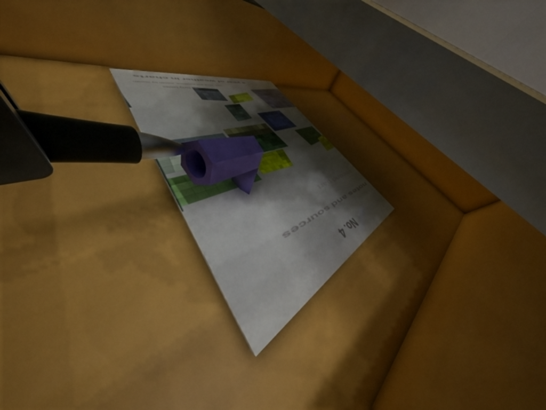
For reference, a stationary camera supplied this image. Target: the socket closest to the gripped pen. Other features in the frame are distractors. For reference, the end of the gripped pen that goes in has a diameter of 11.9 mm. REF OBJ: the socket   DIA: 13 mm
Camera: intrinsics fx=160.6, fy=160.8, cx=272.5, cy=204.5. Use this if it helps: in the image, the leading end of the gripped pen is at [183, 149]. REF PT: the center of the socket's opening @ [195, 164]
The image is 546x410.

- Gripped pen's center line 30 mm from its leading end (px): [73, 140]
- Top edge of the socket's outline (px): [190, 149]
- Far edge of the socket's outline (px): [186, 165]
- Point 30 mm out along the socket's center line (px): [111, 182]
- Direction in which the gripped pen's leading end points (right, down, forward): [0.51, -0.22, 0.83]
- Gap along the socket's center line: 3 mm
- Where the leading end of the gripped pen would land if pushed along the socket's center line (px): [190, 148]
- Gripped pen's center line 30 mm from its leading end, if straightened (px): [82, 160]
